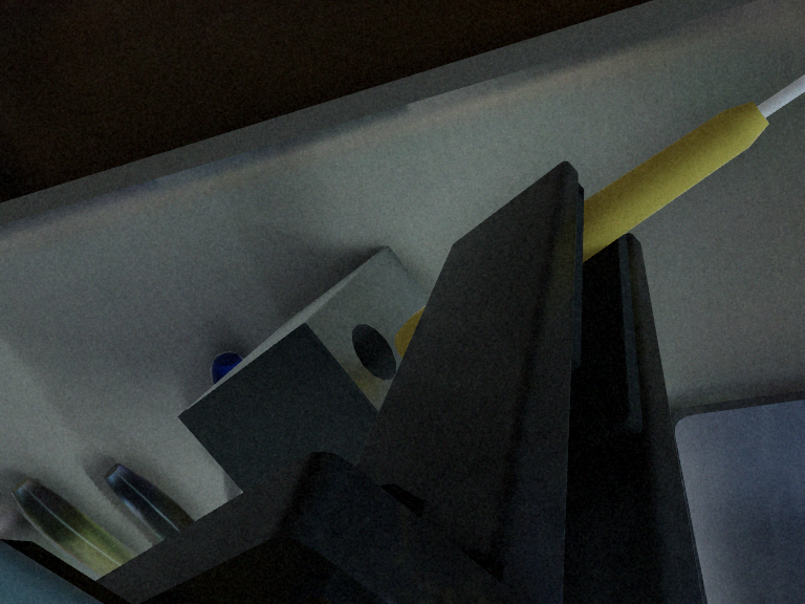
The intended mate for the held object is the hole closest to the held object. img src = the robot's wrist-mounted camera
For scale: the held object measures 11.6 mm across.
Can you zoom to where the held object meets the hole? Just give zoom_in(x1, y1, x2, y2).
zoom_in(360, 290, 470, 400)
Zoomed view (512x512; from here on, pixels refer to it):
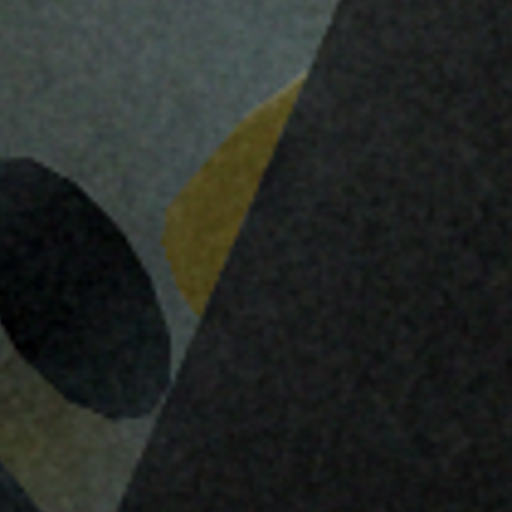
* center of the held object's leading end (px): (204, 287)
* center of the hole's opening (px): (70, 286)
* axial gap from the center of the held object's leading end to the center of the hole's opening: 4.2 mm
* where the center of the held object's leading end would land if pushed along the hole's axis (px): (144, 326)

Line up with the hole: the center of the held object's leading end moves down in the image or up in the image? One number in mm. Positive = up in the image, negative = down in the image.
3.6

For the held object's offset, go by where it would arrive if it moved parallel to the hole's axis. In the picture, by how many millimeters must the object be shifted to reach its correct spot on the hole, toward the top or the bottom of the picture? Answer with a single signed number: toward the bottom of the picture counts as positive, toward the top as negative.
-3.6 mm

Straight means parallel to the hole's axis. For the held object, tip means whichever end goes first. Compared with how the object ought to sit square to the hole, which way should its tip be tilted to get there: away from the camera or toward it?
Toward it

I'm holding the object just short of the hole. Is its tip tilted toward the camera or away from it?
Away from the camera.

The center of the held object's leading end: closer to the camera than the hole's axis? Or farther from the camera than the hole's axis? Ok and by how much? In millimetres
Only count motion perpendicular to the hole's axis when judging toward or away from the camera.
3.9 mm farther
